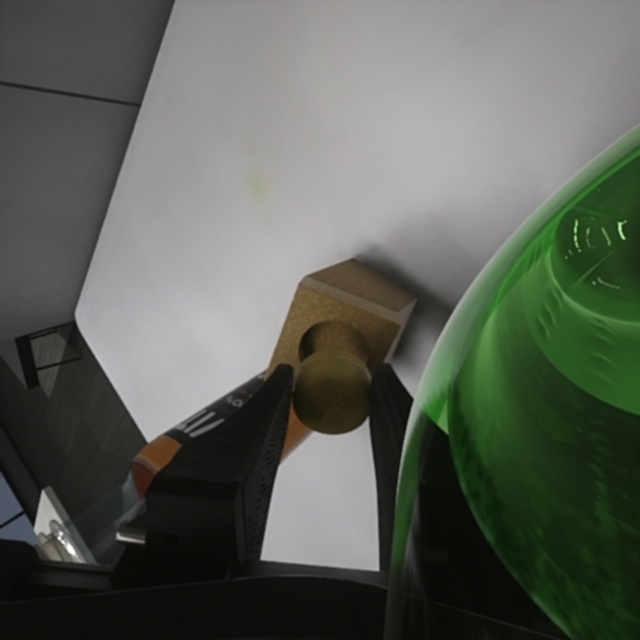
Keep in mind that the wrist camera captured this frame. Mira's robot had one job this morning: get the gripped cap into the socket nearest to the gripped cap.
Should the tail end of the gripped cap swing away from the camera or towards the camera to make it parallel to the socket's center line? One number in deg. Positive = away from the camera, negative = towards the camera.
-9

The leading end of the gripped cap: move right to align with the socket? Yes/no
No

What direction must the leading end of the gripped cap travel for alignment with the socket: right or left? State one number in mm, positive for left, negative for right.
2
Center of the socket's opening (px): (332, 353)
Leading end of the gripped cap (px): (332, 380)
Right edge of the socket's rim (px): (367, 359)
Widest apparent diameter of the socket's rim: 70 px
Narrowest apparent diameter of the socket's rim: 64 px
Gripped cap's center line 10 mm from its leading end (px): (332, 396)
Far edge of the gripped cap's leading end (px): (327, 408)
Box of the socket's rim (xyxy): [298, 320, 368, 384]
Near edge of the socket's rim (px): (338, 320)
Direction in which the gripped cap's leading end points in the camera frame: [0.07, -0.47, 0.88]
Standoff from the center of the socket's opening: 28 mm
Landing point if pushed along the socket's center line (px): (337, 353)
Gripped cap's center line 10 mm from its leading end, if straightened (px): (330, 392)
